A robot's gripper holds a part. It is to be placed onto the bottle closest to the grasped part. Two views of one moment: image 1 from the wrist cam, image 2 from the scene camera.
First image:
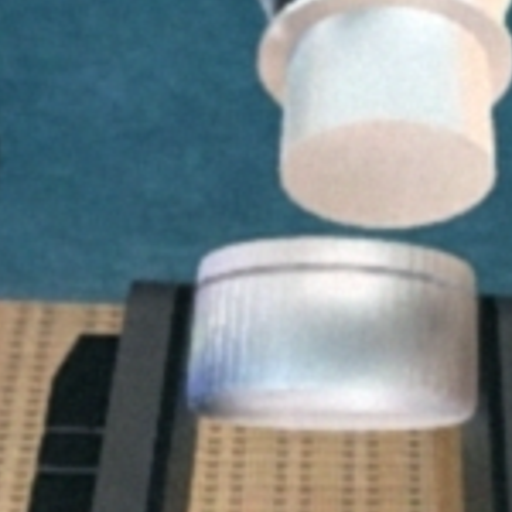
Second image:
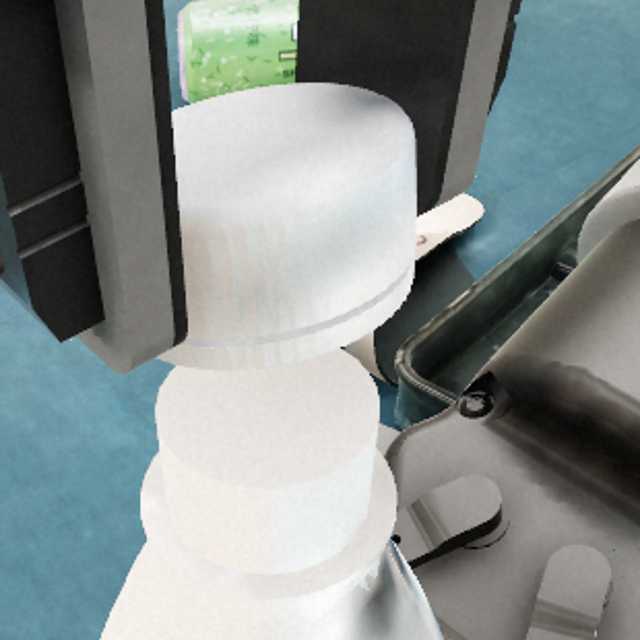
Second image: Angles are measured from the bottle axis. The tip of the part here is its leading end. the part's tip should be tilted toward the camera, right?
no
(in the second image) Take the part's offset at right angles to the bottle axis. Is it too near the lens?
No
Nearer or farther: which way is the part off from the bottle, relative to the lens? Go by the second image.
Farther
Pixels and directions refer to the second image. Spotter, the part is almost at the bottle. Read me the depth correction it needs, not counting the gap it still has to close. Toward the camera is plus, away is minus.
+8.9 mm
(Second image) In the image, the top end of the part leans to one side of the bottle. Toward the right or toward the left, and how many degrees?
Toward the left, 7°
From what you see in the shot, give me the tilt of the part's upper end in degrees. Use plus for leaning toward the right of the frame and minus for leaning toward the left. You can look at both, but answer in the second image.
-7°
